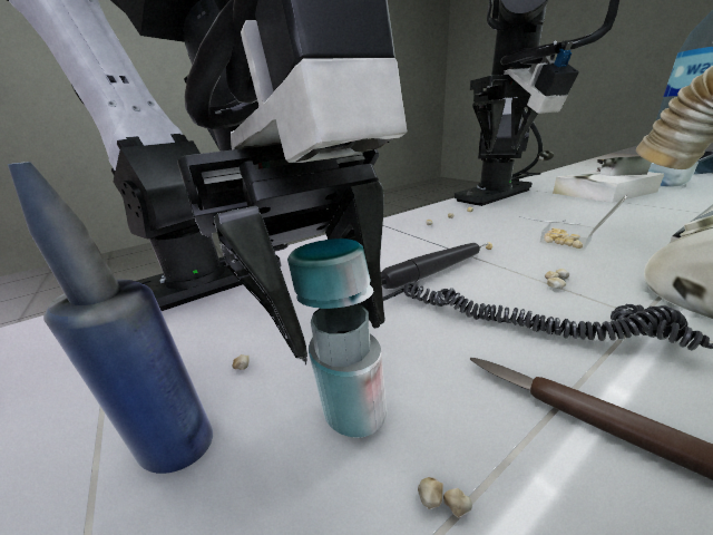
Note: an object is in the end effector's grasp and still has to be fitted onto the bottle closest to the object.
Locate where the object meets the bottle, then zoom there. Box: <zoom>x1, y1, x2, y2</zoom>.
<zoom>250, 220, 420, 390</zoom>
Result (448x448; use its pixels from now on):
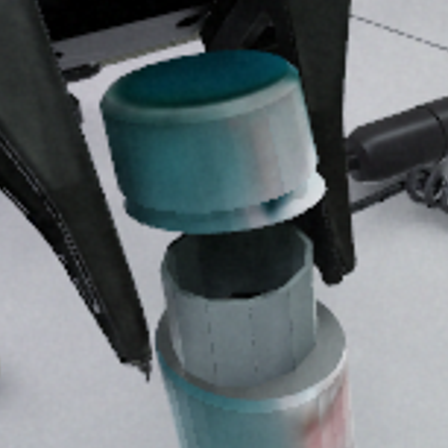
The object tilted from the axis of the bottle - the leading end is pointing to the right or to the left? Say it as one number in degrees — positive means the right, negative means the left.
+2.5
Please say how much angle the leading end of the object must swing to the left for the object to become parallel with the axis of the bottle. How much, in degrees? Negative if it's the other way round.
+2.5
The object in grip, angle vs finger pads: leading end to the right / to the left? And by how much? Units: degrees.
left, 1.6 degrees
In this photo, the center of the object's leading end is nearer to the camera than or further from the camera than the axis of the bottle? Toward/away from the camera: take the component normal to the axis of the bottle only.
further
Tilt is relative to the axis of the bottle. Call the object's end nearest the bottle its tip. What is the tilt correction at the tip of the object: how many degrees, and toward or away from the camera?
9.2° away from the camera
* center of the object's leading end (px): (222, 190)
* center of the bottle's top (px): (236, 255)
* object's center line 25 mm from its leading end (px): (202, 69)
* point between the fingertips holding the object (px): (244, 314)
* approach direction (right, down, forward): [0.07, 0.89, 0.44]
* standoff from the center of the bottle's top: 13 mm
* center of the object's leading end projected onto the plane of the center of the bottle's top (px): (228, 243)
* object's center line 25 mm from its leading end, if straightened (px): (208, 75)
